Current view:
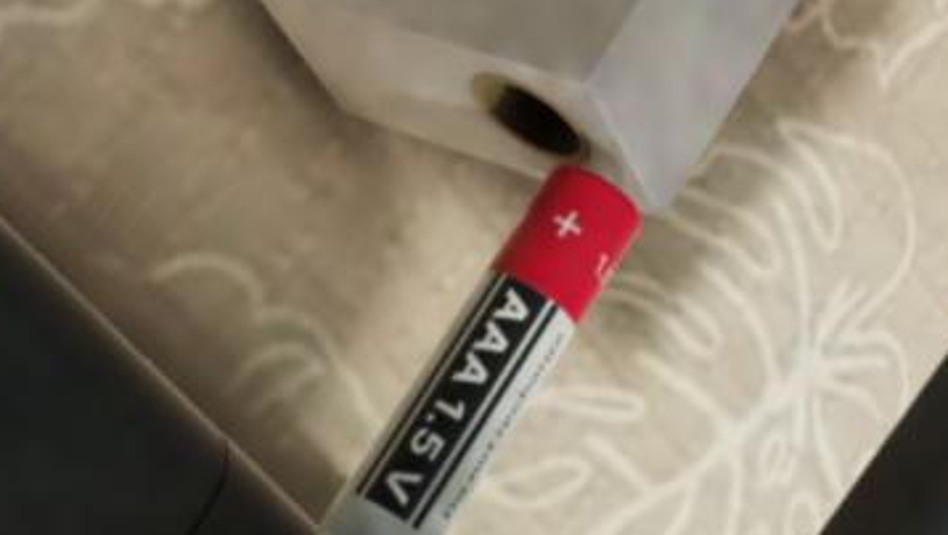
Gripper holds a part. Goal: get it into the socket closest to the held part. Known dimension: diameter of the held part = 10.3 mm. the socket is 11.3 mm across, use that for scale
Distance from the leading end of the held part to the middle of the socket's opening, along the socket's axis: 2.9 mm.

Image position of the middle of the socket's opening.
[530, 119]

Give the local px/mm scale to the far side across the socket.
3.8

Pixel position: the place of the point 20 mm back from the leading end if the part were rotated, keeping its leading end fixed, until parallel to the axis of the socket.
[497, 353]

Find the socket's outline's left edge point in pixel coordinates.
[482, 87]

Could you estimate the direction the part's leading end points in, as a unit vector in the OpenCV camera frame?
[0.51, -0.83, 0.22]

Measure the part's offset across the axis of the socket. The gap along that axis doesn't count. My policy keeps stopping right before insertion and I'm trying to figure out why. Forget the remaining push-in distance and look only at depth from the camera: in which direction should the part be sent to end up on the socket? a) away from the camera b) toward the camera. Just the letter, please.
a

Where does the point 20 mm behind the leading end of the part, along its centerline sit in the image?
[496, 353]

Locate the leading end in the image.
[603, 185]

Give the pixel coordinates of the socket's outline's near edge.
[541, 100]

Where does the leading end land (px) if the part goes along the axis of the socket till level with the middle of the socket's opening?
[618, 161]

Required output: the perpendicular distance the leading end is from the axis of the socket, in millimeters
10
